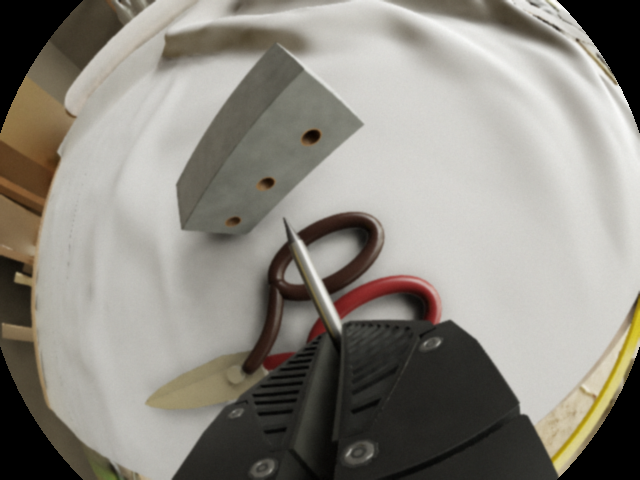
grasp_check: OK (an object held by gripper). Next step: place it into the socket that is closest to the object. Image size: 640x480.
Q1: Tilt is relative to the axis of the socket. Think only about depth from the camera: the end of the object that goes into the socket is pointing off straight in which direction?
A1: Toward the camera

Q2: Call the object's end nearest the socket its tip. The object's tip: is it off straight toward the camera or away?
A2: Toward, by 4°.

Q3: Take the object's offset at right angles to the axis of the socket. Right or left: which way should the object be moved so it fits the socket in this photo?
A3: left

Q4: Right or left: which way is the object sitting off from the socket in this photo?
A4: right
